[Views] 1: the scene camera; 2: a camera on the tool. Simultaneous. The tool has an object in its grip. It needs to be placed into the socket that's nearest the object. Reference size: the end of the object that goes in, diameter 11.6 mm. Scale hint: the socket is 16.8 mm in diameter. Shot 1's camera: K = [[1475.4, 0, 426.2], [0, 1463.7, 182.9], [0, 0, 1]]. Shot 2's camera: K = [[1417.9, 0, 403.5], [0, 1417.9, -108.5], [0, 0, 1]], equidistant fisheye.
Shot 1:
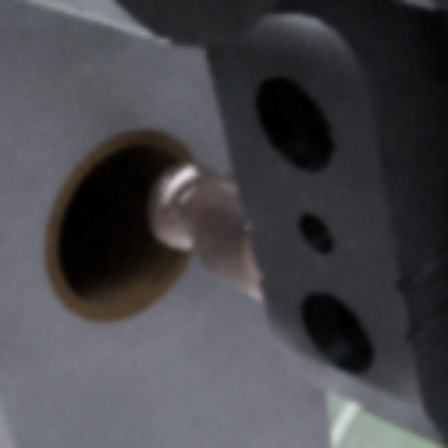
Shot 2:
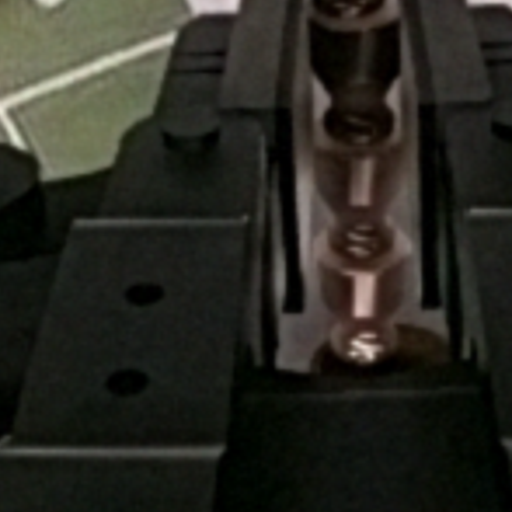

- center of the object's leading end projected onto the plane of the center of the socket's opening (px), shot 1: [140, 185]
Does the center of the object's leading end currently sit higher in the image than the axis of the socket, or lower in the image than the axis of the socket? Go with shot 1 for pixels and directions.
higher
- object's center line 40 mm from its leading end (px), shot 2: [354, 67]
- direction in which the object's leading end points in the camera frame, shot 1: [-0.75, -0.23, 0.62]
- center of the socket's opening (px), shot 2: [385, 365]
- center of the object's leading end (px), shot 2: [365, 346]
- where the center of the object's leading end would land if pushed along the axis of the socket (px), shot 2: [367, 381]
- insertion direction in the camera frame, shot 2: [0.03, 0.96, 0.29]
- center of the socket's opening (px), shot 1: [128, 226]
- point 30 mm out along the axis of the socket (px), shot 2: [376, 164]
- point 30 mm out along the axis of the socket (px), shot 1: [355, 327]
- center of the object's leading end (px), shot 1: [178, 201]
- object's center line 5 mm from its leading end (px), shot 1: [213, 214]
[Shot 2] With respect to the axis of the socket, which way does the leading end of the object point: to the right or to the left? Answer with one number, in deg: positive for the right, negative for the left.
-1
